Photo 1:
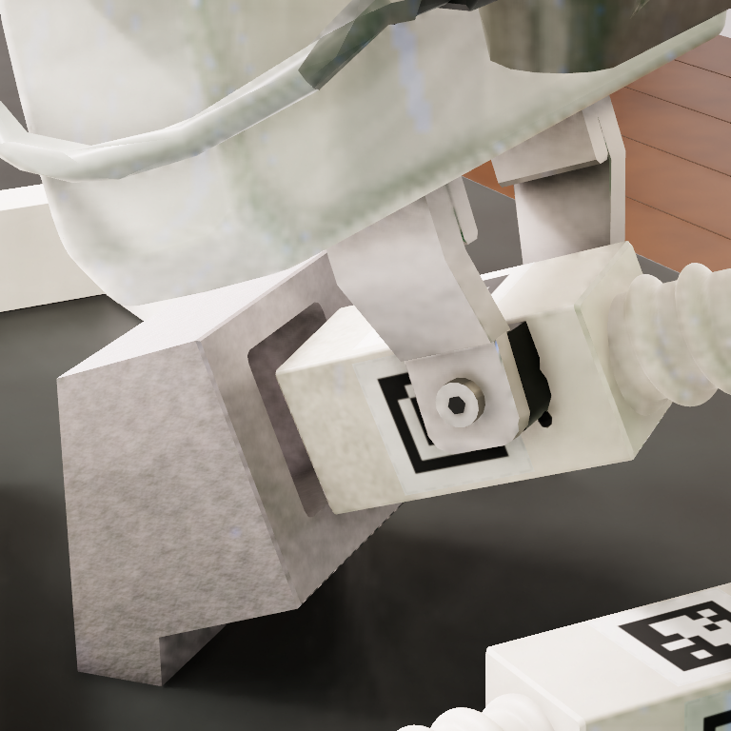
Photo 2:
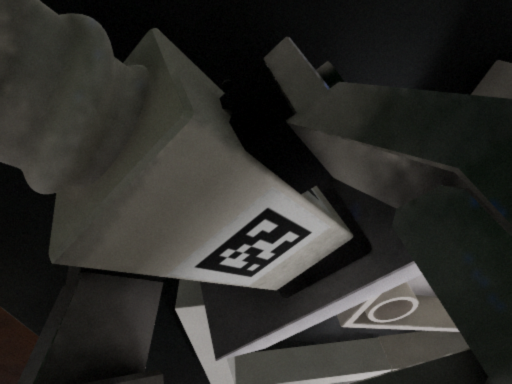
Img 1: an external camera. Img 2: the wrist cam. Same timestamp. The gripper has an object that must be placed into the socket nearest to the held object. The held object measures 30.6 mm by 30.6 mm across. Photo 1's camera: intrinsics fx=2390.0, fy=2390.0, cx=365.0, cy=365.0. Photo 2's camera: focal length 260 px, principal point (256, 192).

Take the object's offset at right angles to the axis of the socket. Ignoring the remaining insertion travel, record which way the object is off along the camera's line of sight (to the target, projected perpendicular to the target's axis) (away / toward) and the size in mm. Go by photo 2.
Away, 2.7 mm
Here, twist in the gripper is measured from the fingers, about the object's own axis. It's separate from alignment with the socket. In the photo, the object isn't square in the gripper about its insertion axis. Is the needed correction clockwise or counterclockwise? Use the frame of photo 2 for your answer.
Clockwise
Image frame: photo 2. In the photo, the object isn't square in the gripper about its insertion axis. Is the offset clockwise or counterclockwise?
Counterclockwise
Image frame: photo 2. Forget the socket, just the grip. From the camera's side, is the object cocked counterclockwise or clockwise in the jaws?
counterclockwise
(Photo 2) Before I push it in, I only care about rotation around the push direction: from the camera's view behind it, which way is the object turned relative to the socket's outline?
Counterclockwise
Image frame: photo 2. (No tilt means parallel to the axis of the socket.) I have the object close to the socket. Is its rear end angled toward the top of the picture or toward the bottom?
Top
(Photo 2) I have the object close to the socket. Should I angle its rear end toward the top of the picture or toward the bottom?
Bottom
